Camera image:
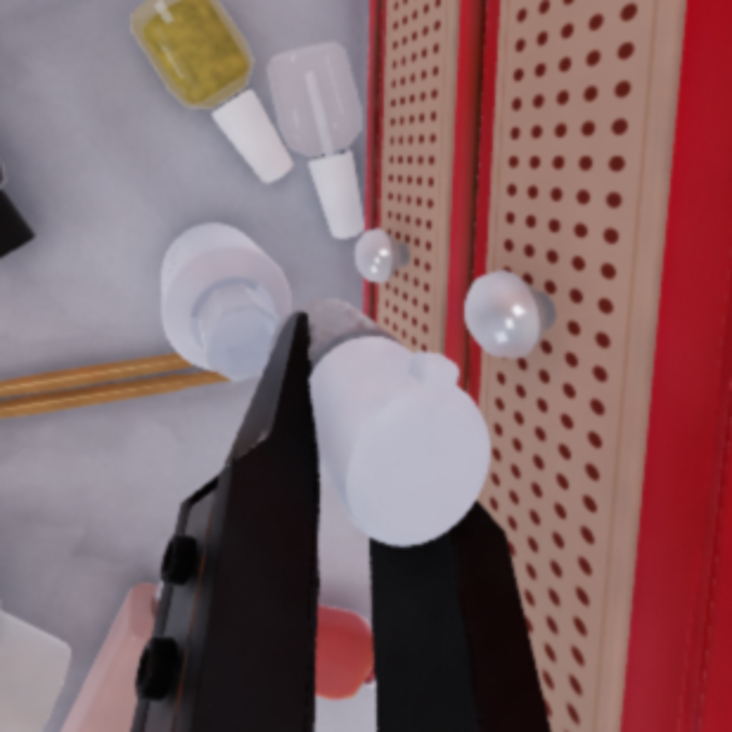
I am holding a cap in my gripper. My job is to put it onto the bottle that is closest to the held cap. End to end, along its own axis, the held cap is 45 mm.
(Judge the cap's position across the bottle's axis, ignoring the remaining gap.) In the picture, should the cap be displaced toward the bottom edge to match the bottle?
Yes

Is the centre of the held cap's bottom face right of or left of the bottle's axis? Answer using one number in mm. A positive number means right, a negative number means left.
15

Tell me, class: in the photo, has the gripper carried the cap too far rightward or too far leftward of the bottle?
It has carried it too far rightward.

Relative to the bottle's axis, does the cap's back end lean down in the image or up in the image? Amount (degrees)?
Up, 1.2°

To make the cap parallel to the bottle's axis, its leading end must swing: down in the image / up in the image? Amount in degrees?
Up, 1.2°

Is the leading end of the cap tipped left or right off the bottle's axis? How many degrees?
Left, 0.1°
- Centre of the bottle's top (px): (244, 342)
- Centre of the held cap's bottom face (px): (320, 350)
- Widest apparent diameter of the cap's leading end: 111 px
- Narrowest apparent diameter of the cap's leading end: 98 px
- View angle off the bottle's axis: 23.8°
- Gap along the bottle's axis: 13 mm
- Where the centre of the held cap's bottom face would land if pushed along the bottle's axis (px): (303, 330)
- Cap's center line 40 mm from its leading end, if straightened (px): (406, 455)
